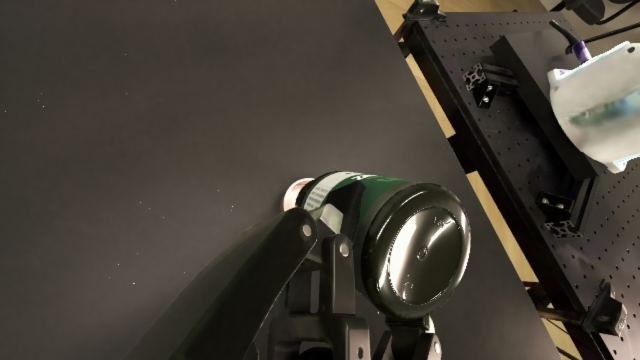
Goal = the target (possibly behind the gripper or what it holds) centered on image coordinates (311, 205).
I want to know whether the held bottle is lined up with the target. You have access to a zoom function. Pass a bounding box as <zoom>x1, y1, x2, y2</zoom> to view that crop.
<zoom>210, 0, 520, 310</zoom>
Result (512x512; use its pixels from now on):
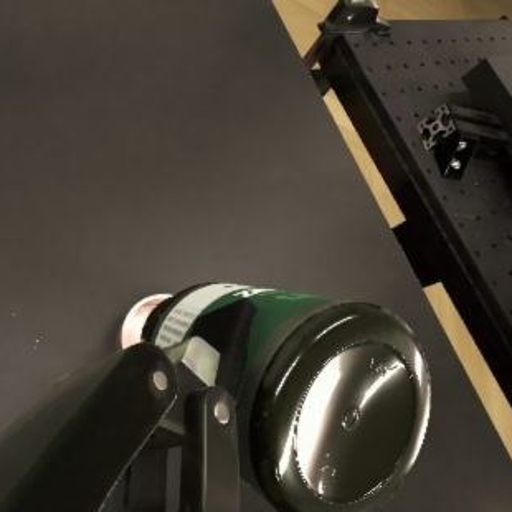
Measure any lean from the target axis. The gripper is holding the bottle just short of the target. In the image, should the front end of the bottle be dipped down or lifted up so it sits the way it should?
down
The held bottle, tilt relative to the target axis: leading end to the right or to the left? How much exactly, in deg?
6 degrees left
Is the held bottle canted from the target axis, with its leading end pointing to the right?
no
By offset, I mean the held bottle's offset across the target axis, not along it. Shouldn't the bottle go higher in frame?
Yes
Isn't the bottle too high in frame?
No
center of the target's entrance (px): (168, 338)
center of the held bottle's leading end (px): (183, 339)
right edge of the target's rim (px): (208, 342)
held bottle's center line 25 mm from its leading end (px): (206, 349)
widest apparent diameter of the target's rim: 87 px
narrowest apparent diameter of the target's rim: 79 px
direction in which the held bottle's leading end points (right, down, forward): [-0.42, -0.10, 0.90]
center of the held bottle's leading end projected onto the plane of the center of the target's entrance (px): (172, 346)
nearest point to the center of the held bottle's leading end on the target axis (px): (179, 330)
